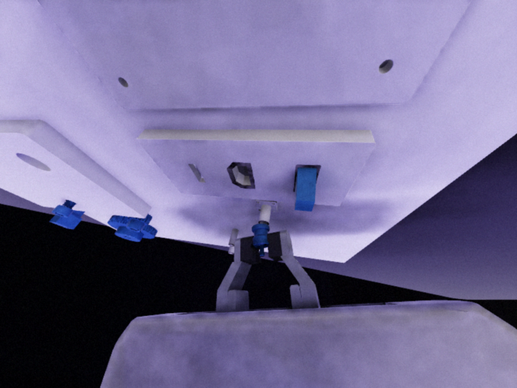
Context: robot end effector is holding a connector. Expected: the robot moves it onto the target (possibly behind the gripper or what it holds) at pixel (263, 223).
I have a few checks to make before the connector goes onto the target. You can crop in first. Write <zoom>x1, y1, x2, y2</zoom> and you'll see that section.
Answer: <zoom>210, 180, 310, 280</zoom>
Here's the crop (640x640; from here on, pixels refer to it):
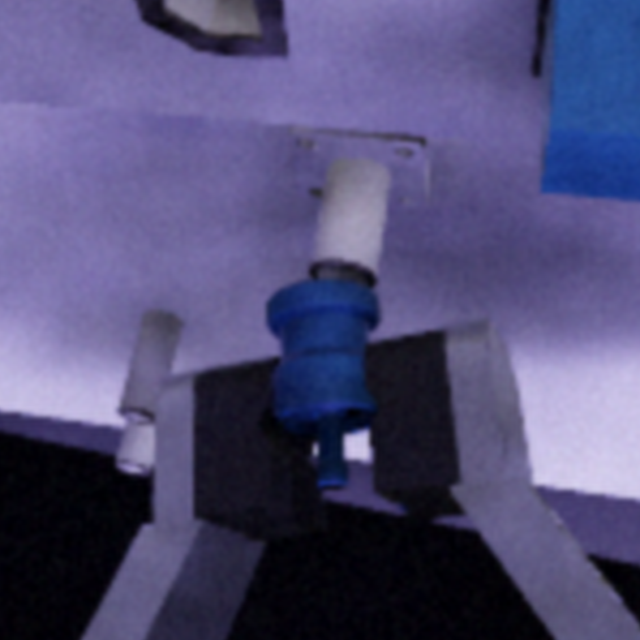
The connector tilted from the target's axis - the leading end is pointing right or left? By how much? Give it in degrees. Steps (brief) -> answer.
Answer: Leading end at [322, 300]
20 mm back along its center line: [332, 470]
If it were straight, that would be at [294, 467]
The difference has a component of 38.8 px right
At about 9.03 px/mm, that's 38.8 / 9.03 = 4.3 mm
Its rear end leans asin(4.3 / 20) = 12° that way, so its leading end points left
Answer: Left, 12°
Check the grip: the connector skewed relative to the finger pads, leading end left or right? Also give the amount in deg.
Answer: 0°
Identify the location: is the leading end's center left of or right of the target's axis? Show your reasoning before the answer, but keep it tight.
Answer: Leading end at [322, 300], target at [342, 278]
Gap along the axis ≈ 2.9 mm
Pushed straight on, it lands at [326, 278]
Its miss has a component of 15.8 px left
Scale that way ≈ 8.16 px/mm
Offset = 15.8 / 8.16 = 1.9 mm
Answer: Left
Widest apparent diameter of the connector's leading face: 113 px
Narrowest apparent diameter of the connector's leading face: 43 px
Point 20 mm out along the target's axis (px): [315, 442]
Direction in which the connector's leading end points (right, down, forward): [-0.05, -0.83, 0.55]
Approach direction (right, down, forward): [0.16, -0.81, 0.56]
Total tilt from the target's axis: 12°
